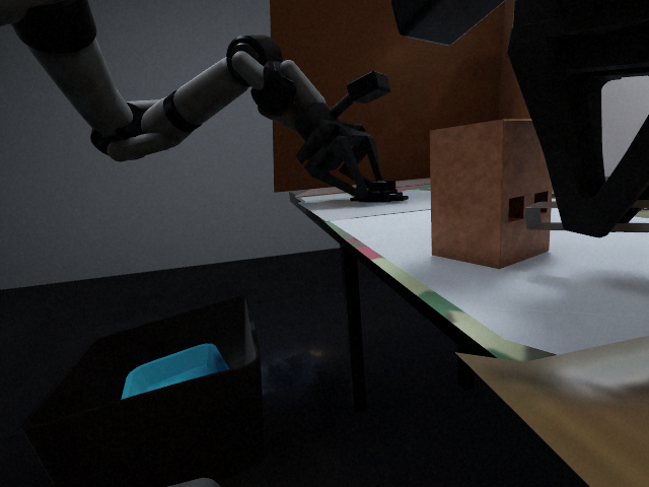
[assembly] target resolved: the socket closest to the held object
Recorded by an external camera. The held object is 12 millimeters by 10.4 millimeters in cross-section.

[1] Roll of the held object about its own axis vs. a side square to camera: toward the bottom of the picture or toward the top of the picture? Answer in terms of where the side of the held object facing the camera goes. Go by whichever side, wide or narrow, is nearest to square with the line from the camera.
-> Down
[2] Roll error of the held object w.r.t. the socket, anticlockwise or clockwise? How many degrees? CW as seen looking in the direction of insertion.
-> Anticlockwise, 5°
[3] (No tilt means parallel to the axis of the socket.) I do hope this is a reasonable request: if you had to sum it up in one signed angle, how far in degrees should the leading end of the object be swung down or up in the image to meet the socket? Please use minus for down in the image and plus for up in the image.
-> +4°
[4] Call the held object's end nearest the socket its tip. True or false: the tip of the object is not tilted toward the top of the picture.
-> True
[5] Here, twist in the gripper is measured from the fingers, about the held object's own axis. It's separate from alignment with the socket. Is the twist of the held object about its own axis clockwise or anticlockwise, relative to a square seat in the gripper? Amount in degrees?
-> Anticlockwise, 7°
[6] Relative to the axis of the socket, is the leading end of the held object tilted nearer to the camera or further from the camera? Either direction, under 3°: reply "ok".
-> ok
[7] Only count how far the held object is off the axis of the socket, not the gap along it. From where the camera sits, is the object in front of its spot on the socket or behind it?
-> in front
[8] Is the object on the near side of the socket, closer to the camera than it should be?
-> Yes
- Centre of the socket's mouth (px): [516, 208]
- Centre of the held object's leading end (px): [532, 215]
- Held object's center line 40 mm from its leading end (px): [644, 215]
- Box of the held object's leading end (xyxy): [524, 201, 540, 229]
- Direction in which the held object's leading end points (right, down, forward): [-0.54, -0.06, 0.84]
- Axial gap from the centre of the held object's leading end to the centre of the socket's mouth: 10.4 mm
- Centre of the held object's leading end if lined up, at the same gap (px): [538, 210]
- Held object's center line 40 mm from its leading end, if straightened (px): [643, 223]
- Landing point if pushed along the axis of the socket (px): [510, 214]
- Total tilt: 4°
